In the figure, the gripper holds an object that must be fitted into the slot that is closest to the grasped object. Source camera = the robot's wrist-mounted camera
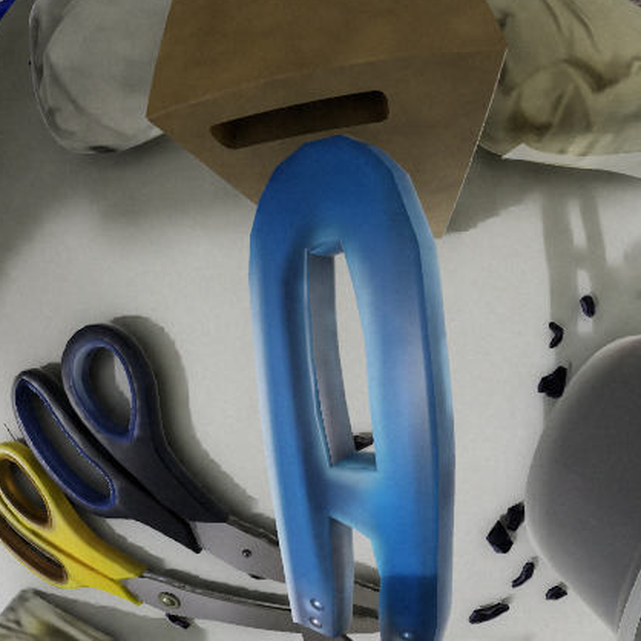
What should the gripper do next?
Tilt the object's back end 3° toward the camera, pivoting on its leading end. Turn it 24° clockwise, as seen from its back end. Move the object 2.7 mm left and 5.9 mm away from the camera. Then slide it straight in.
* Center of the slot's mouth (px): (297, 121)
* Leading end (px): (321, 143)
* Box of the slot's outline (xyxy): [203, 88, 390, 151]
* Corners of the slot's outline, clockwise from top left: (203, 127), (386, 88), (390, 120), (228, 151)
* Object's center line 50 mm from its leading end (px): (358, 553)
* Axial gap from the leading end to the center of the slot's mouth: 7.4 mm
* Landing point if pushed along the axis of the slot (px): (316, 94)
